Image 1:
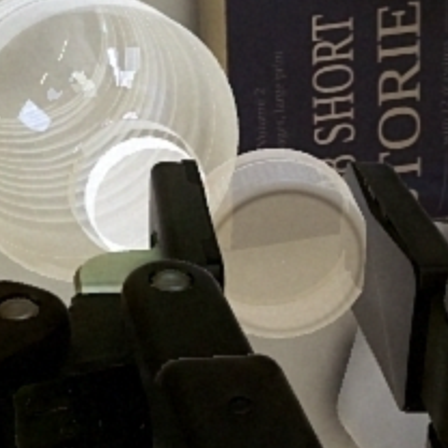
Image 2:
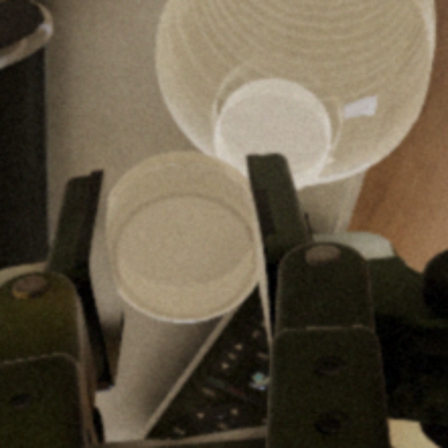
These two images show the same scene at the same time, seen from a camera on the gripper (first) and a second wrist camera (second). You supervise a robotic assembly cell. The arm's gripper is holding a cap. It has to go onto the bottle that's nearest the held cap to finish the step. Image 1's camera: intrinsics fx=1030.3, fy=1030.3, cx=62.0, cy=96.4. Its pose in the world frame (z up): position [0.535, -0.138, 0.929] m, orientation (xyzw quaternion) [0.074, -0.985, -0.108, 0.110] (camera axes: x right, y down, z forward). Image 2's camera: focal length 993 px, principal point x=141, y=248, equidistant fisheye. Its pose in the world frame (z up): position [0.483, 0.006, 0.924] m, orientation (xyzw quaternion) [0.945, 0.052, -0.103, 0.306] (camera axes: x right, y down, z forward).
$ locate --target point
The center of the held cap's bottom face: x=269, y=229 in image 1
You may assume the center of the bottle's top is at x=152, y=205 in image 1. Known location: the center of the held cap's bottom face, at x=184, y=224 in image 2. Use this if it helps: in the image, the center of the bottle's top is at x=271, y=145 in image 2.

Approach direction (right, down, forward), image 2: [0.23, -0.57, 0.79]
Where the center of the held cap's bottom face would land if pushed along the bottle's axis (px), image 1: x=219, y=184
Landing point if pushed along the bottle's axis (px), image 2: x=207, y=159
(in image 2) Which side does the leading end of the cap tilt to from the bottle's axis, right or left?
Left
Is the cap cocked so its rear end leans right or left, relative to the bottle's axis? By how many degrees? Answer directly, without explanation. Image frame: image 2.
Right, 10 degrees
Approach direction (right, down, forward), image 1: [-0.20, -0.23, 0.95]
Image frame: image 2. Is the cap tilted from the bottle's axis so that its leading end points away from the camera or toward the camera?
Away
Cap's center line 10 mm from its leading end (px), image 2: x=184, y=253
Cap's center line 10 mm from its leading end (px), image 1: x=281, y=258
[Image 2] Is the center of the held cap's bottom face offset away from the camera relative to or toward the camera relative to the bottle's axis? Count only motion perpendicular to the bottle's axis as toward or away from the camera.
Away
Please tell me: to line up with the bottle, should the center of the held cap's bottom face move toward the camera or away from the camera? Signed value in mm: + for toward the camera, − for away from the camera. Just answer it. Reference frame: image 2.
7
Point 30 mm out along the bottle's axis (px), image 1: x=208, y=271
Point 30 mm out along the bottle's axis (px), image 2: x=249, y=233
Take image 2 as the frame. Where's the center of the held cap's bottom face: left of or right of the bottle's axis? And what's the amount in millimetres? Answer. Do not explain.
Left, 11 mm
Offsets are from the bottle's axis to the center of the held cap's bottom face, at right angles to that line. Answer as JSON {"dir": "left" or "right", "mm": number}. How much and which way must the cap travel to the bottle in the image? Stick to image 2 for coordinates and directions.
{"dir": "right", "mm": 11}
